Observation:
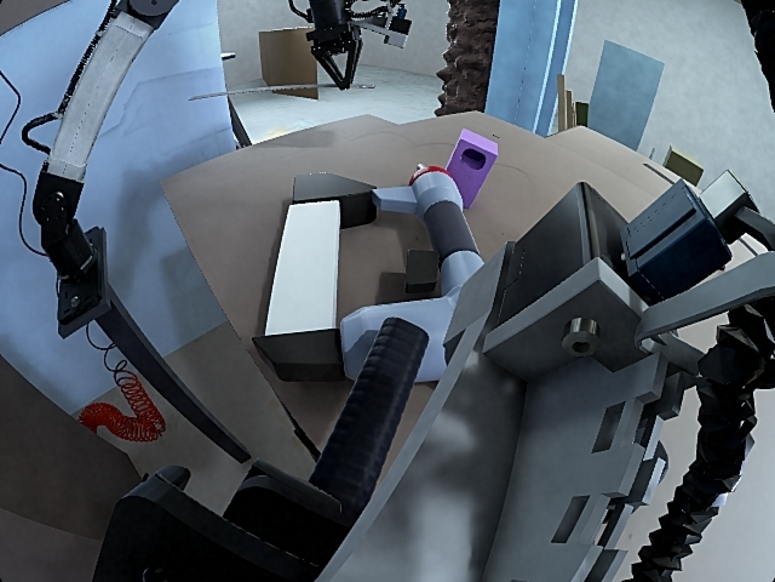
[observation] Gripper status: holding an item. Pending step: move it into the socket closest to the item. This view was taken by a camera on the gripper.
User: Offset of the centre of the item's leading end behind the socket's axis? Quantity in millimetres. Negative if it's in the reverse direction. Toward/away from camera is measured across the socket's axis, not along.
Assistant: -1.9

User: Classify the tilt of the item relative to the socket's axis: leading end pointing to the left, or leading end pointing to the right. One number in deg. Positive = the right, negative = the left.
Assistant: 3

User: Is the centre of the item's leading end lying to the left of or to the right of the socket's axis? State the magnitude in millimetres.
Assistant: Left, 21.9 mm

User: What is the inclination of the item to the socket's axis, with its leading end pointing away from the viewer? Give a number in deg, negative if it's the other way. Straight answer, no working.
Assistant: 4

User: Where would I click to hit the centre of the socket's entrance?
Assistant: [473, 159]

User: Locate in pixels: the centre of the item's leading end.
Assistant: [405, 332]

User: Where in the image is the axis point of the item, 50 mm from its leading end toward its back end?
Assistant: [376, 402]

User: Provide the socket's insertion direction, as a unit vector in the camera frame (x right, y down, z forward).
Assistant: [0.27, -0.69, 0.67]

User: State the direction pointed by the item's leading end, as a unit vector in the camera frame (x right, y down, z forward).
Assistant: [0.32, -0.63, 0.71]

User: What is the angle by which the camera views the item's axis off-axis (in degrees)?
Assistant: 50°

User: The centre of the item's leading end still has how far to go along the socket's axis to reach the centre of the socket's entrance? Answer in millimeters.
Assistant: Can't tell exactly from this far: roughly 248 to 292 mm. A closer look would settle it.

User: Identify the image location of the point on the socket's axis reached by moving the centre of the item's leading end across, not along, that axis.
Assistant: [441, 343]

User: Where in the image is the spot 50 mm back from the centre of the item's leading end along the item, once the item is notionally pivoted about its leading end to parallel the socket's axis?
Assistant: [381, 407]
